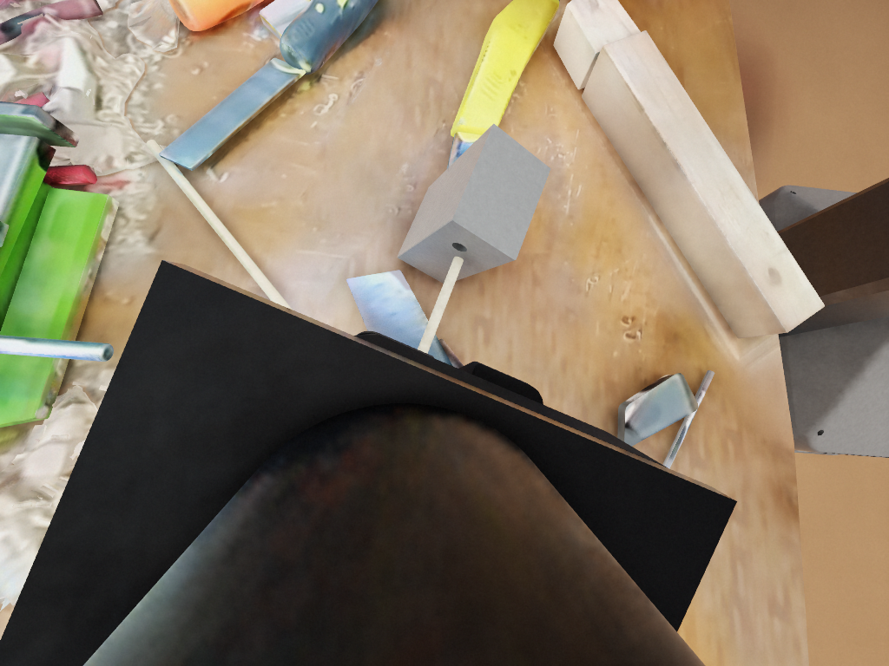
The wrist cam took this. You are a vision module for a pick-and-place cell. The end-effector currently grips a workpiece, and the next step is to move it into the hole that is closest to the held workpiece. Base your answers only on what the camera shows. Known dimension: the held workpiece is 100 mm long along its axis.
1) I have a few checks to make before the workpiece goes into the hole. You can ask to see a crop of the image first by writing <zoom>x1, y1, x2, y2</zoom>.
<zoom>400, 210, 500, 310</zoom>
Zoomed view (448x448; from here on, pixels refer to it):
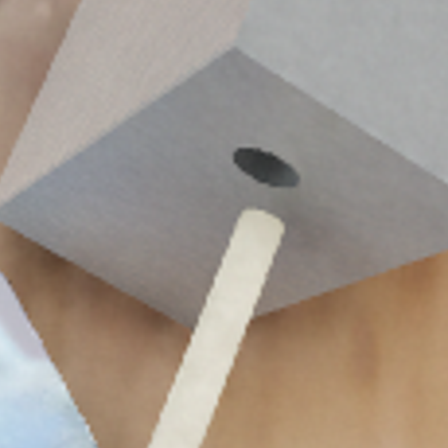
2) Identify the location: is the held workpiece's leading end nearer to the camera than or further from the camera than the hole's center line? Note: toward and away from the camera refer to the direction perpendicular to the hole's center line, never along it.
further
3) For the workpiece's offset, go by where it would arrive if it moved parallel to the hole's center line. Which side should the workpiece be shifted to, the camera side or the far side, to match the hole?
The camera side, 7.0 mm.
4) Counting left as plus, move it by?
1.8 mm
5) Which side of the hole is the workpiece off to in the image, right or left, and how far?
Right, 1.8 mm
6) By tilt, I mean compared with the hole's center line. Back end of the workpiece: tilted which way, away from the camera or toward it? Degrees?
Toward the camera, 4°
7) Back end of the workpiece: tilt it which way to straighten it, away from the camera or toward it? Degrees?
Away from the camera, 4°
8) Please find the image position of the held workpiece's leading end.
(262, 222)
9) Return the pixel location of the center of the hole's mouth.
(265, 168)
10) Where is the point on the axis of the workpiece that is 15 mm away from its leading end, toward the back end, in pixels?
(213, 346)
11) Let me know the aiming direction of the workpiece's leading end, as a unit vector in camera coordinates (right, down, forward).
[0.34, -0.90, 0.26]
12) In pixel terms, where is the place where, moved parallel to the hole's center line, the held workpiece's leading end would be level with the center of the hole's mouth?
(271, 201)
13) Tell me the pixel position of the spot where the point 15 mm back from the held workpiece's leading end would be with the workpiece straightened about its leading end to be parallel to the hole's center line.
(210, 348)
